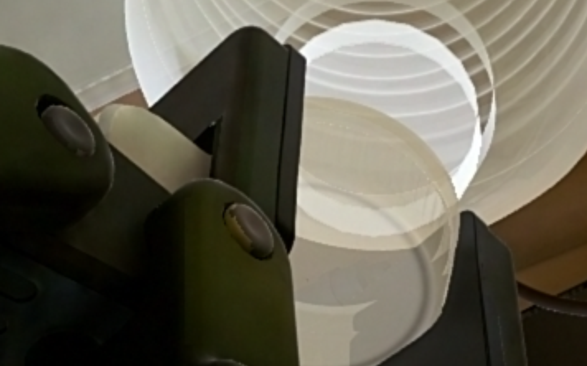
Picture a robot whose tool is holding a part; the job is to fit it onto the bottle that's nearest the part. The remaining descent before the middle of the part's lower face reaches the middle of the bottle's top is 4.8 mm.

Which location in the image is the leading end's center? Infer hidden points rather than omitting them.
[322, 208]
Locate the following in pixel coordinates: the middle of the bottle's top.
[374, 140]
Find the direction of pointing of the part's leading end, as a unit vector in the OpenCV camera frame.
[0.17, -0.51, 0.85]
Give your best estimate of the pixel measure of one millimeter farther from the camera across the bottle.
9.0
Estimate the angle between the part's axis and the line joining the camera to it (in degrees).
38
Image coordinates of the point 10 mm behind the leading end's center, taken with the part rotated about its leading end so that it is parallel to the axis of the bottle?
[318, 253]
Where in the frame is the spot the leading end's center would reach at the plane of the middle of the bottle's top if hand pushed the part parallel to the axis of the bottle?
[323, 188]
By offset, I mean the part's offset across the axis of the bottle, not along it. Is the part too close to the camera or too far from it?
Too far
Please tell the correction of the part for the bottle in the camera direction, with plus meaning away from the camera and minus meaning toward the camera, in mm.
-5.8 mm
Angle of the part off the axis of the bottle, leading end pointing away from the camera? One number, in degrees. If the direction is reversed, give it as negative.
-12
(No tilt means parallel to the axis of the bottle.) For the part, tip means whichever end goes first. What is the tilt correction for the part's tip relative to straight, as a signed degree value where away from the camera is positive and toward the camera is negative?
+12°
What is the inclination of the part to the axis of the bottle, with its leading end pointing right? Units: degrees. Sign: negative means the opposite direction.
5
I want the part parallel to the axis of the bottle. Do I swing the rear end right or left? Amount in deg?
5 deg right
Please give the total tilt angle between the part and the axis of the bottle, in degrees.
13
